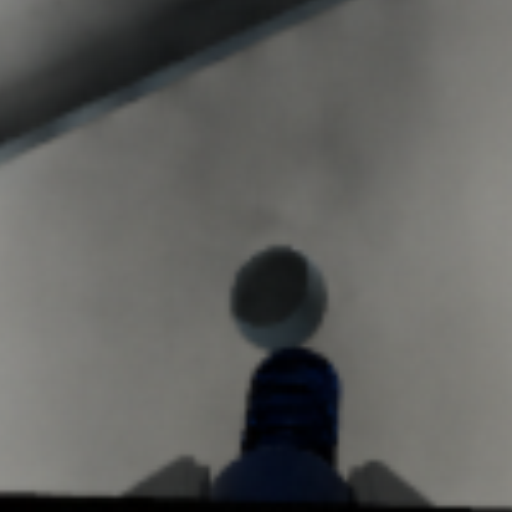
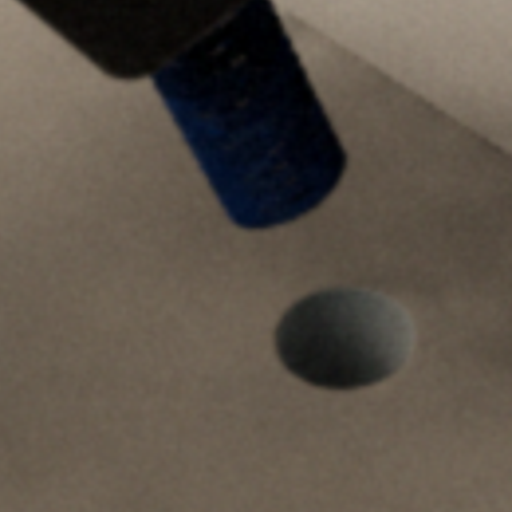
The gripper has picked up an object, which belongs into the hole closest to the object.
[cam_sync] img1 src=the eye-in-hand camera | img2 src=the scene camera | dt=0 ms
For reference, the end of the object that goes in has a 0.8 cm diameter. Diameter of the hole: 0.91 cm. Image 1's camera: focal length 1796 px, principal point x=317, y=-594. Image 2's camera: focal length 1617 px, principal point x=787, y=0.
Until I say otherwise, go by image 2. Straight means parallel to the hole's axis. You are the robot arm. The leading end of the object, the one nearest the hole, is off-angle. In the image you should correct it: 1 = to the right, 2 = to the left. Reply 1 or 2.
2

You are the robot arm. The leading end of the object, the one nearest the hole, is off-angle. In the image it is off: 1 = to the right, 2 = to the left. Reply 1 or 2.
1

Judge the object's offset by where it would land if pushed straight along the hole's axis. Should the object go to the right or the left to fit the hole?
It should go to the right.

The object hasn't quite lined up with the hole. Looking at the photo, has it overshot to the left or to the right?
It has overshot to the left.

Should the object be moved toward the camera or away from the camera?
away from the camera
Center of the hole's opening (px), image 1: x=279, y=298
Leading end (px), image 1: x=295, y=387
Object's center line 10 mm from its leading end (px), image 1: x=287, y=461
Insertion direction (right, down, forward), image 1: [-0.16, 0.27, 0.95]
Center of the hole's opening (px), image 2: x=346, y=335
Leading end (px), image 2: x=286, y=183
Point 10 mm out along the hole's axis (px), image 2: x=353, y=232
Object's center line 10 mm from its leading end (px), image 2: x=222, y=61
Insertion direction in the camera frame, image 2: [-0.20, 0.80, 0.56]
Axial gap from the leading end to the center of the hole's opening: 15.2 mm
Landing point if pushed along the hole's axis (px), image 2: x=280, y=346
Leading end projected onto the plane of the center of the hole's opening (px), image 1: x=271, y=348

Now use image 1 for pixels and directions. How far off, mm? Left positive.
0.7 mm

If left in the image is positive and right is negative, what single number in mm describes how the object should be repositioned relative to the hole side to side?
-0.7 mm
